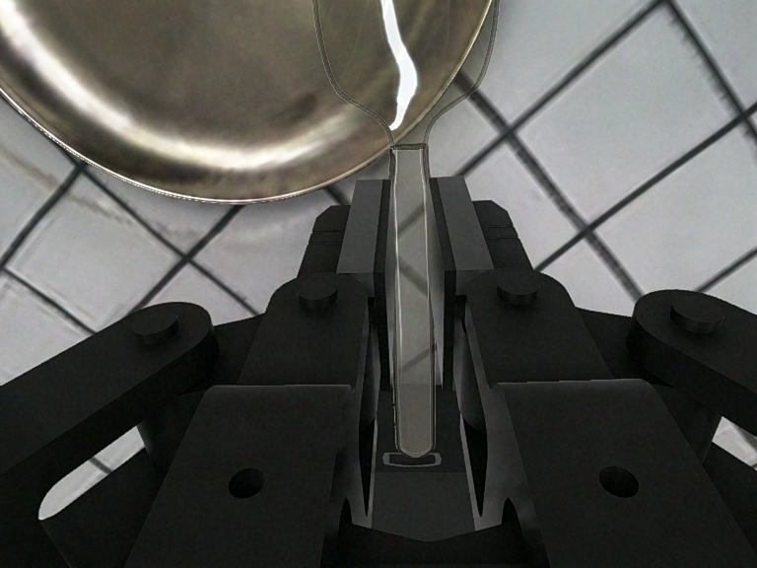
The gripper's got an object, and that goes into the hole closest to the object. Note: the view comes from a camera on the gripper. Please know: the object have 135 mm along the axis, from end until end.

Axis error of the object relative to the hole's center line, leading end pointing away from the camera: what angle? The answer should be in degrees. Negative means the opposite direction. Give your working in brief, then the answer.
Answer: Leading end at [415, 457]
50 mm back along its center line: [411, 301]
If it were straight, that would be at [416, 292]
The difference has a component of 8.2 px closer to the camera
At about 1.98 px/mm, that's 8.2 / 1.98 = 4.1 mm
Its tail end leans asin(4.1 / 50) = 5° that way, so its leading end points farther from the camera
So: 5
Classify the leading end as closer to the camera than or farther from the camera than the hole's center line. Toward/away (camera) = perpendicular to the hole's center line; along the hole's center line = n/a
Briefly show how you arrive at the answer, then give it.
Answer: Leading end at [415, 457], hole at [411, 459]
Gap along the axis ≈ 4.6 mm
Pushed straight in, it lands at [415, 469]
Its miss has a component of 10.2 px closer to the camera
Scale that way ≈ 2.65 px/mm
Offset = 10.2 / 2.65 = 3.8 mm
So: Closer
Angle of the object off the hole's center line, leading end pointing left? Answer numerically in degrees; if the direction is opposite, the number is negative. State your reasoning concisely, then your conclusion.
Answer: Leading end at [415, 457]
50 mm back along its center line: [411, 301]
If it were straight, that would be at [416, 292]
The difference has a component of 4.7 px left
At about 4.39 px/mm, that's 4.7 / 4.39 = 1.1 mm
Its tail end leans asin(1.1 / 50) = 1° that way, so its leading end points right
So: -1
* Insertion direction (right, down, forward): [0.03, 0.90, 0.43]
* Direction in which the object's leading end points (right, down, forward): [0.06, 0.86, 0.50]
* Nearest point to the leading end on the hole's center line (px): [411, 447]
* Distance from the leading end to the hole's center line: 4.0 mm
